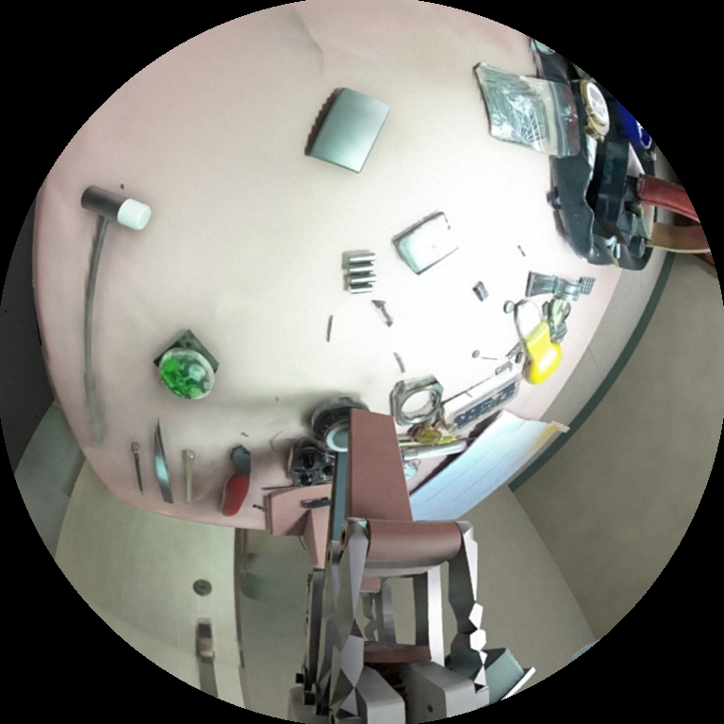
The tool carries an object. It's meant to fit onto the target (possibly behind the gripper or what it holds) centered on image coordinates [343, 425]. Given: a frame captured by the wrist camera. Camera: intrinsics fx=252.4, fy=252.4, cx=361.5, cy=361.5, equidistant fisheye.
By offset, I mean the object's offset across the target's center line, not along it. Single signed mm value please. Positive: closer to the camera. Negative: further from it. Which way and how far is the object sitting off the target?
4.2

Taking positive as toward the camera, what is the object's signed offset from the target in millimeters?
+4.2 mm
